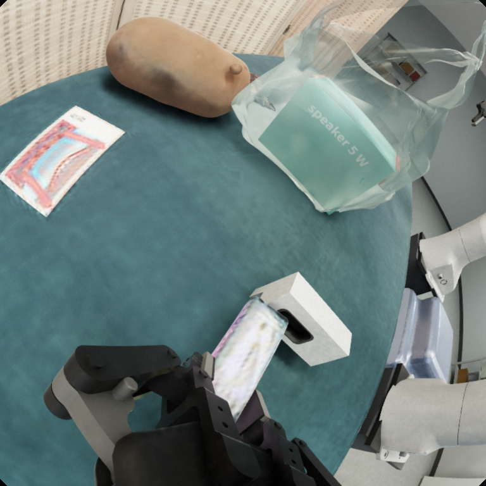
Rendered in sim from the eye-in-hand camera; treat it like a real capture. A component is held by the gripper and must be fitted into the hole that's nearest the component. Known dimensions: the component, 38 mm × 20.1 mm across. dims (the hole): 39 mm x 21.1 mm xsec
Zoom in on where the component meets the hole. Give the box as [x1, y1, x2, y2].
[140, 230, 370, 460]
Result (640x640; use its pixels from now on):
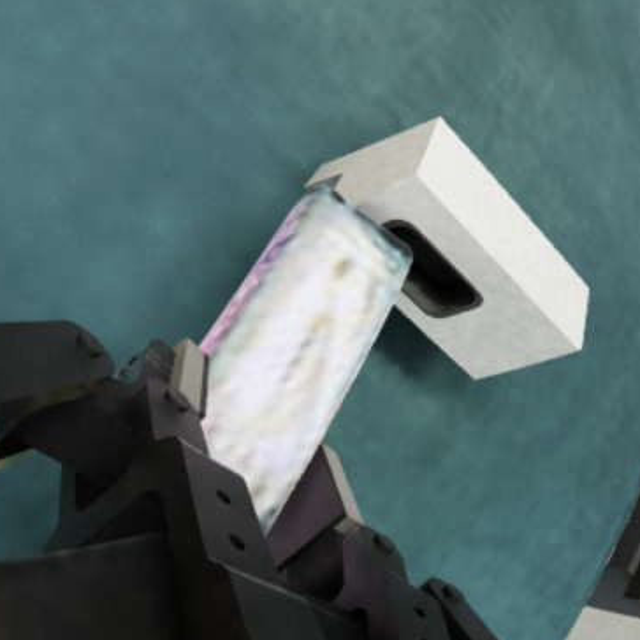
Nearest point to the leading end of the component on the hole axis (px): [418, 275]
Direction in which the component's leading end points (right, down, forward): [0.44, -0.47, 0.76]
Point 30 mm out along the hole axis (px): [391, 346]
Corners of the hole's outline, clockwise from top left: [357, 243], [405, 221], [482, 299], [432, 316]
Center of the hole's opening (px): [420, 272]
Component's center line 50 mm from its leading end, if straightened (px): [290, 352]
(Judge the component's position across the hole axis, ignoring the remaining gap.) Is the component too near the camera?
Yes
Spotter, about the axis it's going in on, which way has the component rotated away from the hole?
Counterclockwise
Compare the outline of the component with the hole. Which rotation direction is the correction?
Clockwise
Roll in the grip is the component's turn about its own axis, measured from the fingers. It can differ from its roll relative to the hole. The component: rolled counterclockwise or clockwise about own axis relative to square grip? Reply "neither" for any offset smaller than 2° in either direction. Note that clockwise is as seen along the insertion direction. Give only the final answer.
Counterclockwise
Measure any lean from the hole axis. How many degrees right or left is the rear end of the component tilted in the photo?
1.9° left.
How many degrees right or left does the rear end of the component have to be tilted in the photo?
1.9° right.
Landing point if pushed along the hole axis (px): [358, 222]
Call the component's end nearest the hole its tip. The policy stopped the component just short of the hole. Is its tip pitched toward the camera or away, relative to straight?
Its tip is pitched toward the camera.
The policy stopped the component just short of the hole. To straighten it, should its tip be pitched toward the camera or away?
Its tip should be pitched away from the camera.
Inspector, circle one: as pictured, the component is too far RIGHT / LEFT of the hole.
Left
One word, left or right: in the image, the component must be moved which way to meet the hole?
right
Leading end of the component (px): [356, 225]
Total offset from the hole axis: 26.4 mm
